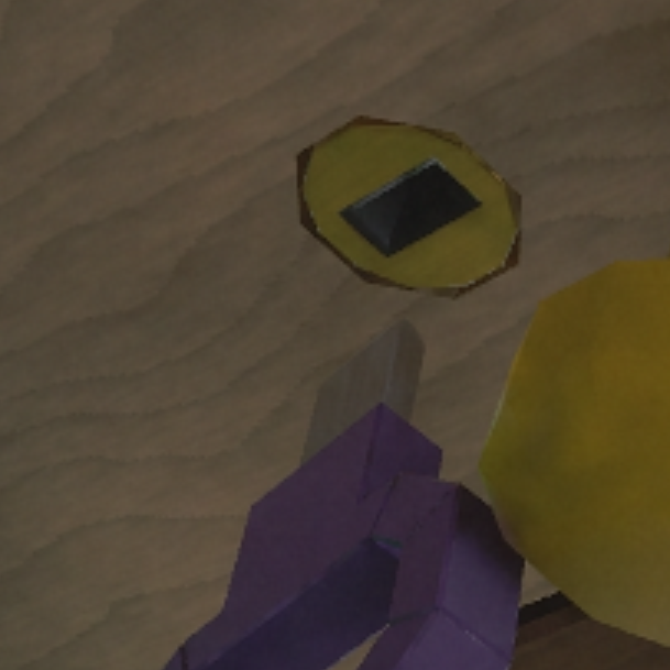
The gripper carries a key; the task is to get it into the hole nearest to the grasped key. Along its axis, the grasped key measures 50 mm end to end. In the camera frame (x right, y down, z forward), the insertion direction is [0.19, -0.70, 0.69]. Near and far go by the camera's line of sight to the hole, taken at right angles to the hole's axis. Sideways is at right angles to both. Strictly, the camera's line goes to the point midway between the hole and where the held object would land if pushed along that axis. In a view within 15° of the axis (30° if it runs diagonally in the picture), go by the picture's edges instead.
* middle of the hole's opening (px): [408, 208]

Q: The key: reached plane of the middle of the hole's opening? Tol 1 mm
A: no
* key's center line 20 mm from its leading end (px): [336, 522]

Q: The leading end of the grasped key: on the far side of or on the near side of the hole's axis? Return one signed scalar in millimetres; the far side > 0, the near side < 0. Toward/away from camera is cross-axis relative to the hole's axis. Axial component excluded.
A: -6.9
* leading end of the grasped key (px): [376, 347]
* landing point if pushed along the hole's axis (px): [452, 162]
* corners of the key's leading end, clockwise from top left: [327, 368], [402, 307], [425, 326], [351, 387]

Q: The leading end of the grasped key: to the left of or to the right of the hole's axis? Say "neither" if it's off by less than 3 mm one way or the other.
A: neither
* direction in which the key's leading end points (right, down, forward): [0.02, -0.59, 0.81]
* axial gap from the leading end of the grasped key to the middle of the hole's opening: 21.2 mm

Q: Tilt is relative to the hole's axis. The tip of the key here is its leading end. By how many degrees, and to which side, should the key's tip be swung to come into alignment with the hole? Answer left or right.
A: 6 degrees, right

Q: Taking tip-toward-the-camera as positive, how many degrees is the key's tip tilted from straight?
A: -13 degrees

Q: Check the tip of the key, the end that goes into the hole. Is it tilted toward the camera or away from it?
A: Away from it
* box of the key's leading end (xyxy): [327, 307, 425, 387]

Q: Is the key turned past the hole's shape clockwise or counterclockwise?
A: counterclockwise
